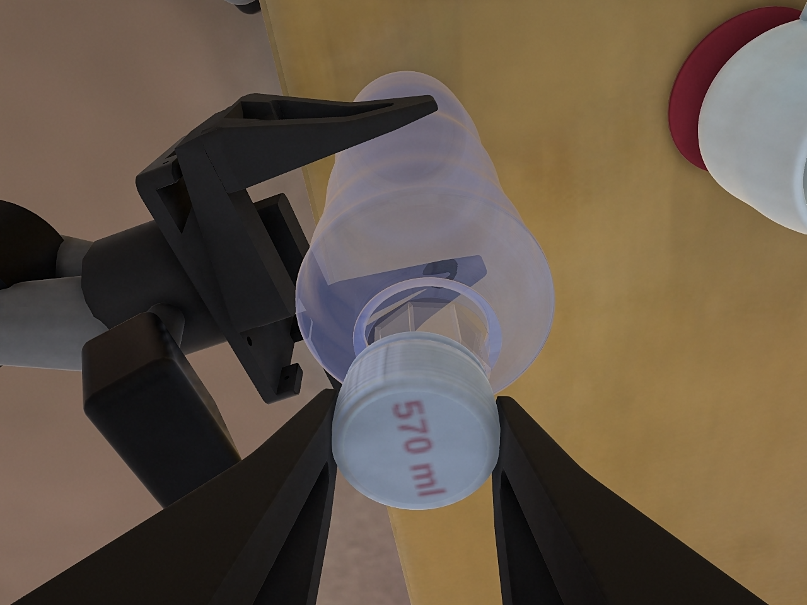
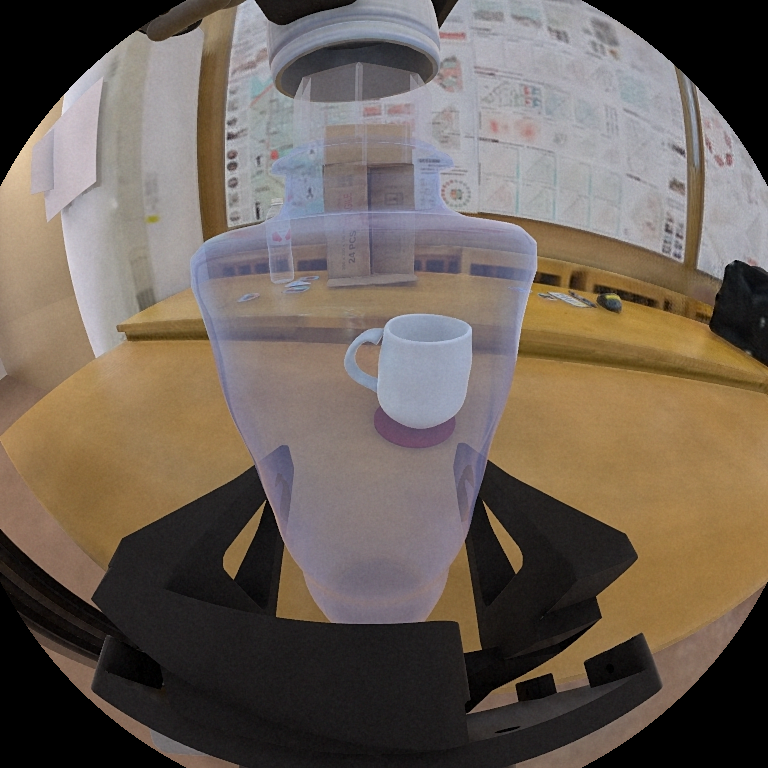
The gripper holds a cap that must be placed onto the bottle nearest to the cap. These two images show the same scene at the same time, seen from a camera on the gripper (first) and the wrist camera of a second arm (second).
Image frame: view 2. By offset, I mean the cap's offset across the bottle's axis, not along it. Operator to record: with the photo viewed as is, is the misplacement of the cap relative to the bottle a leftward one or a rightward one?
Leftward

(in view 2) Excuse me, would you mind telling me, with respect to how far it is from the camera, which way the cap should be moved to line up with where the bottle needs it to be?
Farther from the camera

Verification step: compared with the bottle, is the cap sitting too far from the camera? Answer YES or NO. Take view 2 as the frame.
NO

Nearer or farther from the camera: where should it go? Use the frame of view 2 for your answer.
farther

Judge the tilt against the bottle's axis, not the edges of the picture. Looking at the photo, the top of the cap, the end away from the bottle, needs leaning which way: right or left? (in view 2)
right

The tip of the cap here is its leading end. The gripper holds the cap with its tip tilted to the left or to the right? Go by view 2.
The tip is tilted to the right.

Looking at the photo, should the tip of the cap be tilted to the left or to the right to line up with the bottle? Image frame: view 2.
To the left.
